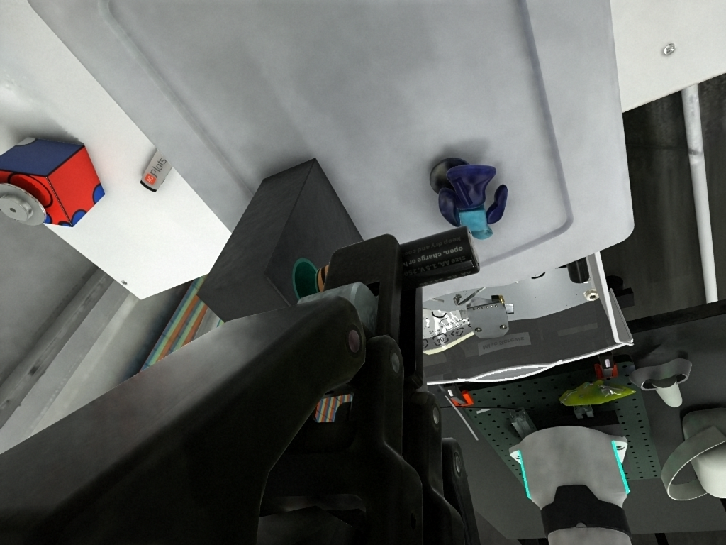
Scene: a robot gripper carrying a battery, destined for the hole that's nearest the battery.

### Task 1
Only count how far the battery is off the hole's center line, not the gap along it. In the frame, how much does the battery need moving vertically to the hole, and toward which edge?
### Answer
2.5 mm, toward the top edge
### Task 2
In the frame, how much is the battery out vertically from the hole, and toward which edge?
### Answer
2.5 mm, toward the bottom edge
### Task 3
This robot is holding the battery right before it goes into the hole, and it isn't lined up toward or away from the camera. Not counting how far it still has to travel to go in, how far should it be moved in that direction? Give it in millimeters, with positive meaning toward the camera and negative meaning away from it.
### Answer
-8.3 mm
